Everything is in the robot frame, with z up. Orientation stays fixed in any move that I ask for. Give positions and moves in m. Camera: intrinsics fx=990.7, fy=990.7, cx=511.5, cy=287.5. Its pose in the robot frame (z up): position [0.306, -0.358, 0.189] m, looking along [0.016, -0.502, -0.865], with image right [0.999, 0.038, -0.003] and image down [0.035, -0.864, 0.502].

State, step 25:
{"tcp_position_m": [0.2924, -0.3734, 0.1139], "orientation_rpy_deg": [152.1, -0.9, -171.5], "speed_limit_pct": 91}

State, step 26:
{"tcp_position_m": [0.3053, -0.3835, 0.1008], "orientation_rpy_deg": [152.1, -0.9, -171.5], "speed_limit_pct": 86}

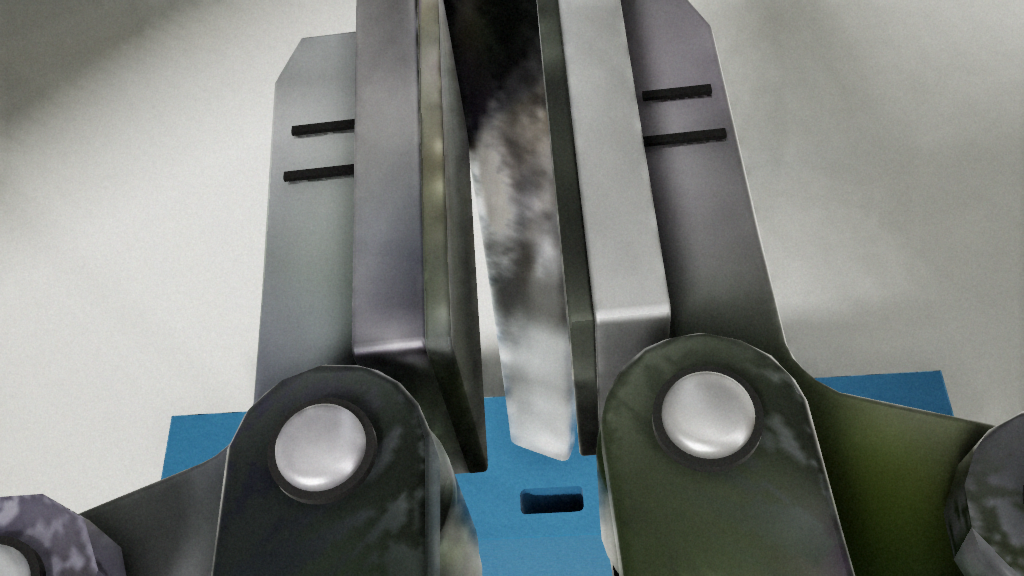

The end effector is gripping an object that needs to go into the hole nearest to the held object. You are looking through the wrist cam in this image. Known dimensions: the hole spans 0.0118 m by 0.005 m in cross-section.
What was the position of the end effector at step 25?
[0.2924, -0.3734, 0.1139]
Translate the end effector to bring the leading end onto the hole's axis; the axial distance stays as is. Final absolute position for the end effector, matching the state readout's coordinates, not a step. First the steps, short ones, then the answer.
Now at [0.3053, -0.3835, 0.1008]
Move by [0.0001, 0.0002, -0.0004]
x: 0.3053 + 0.0001 = 0.3054
y: -0.3835 + 0.0002 = -0.3833
z: 0.1008 - 0.0004 = 0.1004
So: [0.3054, -0.3833, 0.1004]
